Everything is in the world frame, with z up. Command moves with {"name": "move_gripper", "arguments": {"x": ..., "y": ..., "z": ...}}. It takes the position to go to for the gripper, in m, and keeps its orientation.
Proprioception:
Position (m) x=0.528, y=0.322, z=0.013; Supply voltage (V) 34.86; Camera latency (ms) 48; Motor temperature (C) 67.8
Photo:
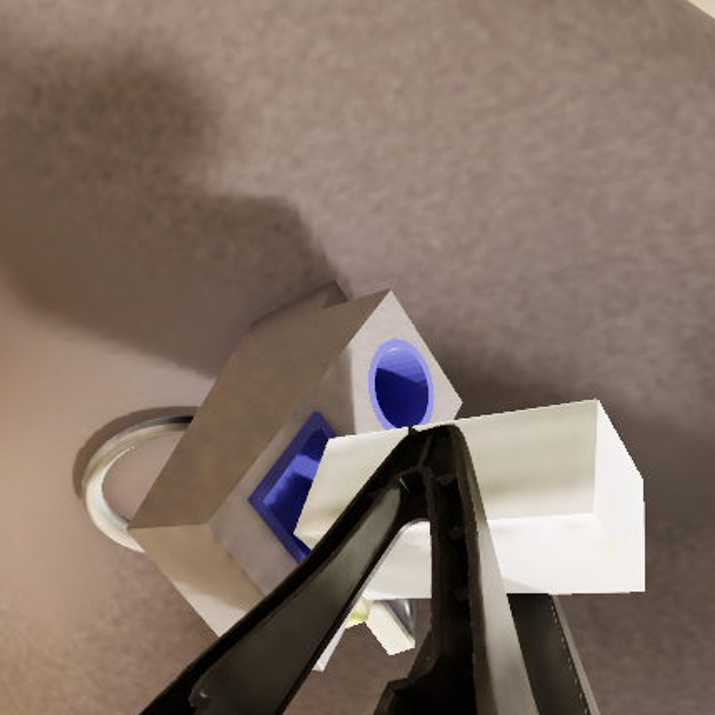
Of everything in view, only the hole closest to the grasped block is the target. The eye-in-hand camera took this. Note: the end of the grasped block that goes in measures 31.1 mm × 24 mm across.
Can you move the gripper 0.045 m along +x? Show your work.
Now at x=0.528, y=0.322, z=0.013
Move by x=0.045, y=0.000, z=0.000
x: 0.528 + 0.045 = 0.573
y: 0.322 + 0.000 = 0.322
z: 0.013 + 0.000 = 0.013
So: {"name": "move_gripper", "arguments": {"x": 0.573, "y": 0.322, "z": 0.013}}
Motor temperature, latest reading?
67.8 C
